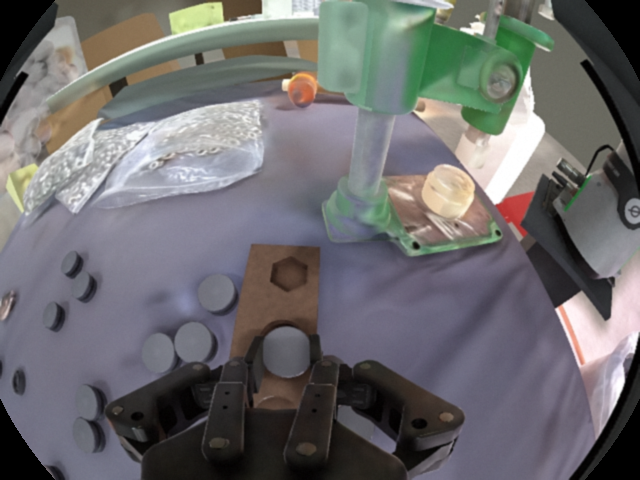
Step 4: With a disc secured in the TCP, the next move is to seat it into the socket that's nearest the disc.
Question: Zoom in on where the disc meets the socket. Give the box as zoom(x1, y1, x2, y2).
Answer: zoom(230, 290, 360, 420)
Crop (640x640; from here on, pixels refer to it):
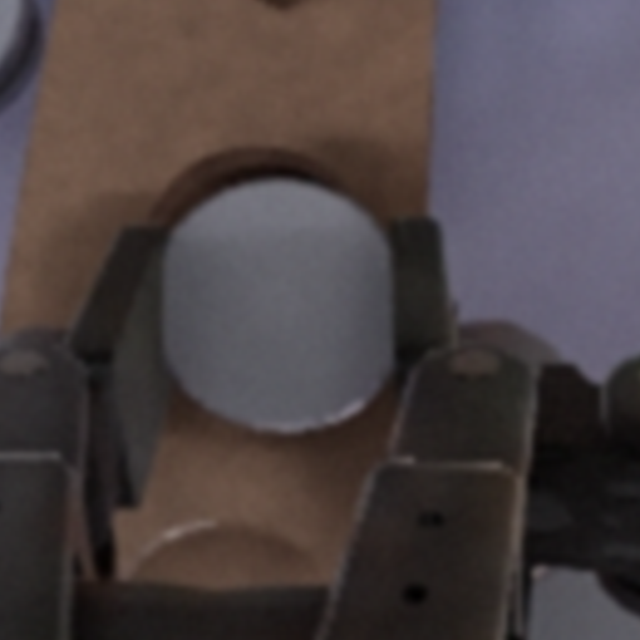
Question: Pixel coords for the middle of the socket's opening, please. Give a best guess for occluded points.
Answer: (255,254)
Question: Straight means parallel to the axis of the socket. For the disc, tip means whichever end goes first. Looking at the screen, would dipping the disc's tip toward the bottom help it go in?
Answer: Yes
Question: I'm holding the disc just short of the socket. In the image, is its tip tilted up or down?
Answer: Up
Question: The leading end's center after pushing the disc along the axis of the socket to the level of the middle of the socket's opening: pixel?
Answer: (291,320)
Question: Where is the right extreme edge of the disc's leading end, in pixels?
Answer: (408,318)
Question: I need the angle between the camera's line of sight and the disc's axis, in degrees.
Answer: 8
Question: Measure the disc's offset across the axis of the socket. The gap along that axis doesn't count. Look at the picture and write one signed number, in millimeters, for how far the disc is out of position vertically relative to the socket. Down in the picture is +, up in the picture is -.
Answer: +9.9 mm
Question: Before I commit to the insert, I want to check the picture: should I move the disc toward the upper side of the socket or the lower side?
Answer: Move it toward the upper side in the picture.
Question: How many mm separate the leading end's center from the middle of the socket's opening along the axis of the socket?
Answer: Unclear from nearly end-on: roughly 0 to 18 mm. A look from the side would settle it.
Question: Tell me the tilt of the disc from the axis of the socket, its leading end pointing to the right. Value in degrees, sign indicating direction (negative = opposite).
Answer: 0
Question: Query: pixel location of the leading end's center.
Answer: (289,315)
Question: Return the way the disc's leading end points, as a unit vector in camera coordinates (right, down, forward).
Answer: [-0.02, 0.54, 0.84]
